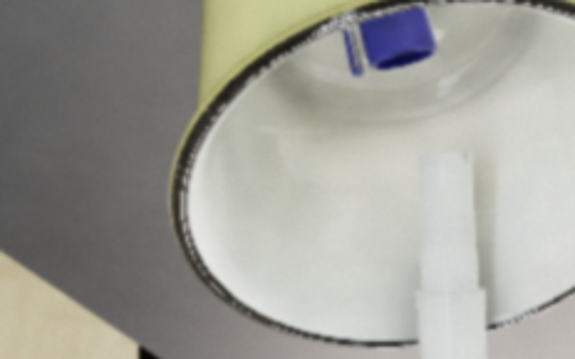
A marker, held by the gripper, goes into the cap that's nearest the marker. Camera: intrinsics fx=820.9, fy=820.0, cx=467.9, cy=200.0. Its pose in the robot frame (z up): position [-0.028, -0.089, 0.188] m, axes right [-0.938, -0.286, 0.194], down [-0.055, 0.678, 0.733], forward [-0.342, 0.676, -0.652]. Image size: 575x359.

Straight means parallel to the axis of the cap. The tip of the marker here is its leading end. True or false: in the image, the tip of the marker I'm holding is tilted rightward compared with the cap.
True
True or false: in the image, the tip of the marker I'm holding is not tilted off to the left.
True
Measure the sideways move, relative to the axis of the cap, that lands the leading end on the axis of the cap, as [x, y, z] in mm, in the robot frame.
[2.9, 1.2, 0.2]
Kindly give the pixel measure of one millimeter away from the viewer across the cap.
0.9
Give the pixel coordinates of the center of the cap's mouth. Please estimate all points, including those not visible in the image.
[404, 59]
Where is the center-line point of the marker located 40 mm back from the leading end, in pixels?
[452, 335]
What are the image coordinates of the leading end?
[444, 154]
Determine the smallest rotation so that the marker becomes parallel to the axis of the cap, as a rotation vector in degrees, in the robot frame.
[4, -8, 8]
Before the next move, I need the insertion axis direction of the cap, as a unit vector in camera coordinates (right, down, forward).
[-0.26, -0.97, 0.02]
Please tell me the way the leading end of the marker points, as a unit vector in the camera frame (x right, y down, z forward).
[-0.04, -1.00, 0.02]
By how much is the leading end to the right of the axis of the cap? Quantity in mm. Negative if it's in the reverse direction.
3
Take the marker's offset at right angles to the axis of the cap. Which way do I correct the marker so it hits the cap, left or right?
left
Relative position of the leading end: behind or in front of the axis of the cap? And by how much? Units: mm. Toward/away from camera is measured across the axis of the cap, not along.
Can't tell exactly from this view: somewhere between 1 mm in front and 10 mm behind. A closer look or another angle would help.
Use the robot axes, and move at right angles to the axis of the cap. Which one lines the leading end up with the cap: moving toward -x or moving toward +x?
+x
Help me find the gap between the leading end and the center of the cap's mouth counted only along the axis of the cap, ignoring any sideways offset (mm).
23 mm
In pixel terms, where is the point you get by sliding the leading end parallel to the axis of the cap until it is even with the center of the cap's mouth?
[418, 56]
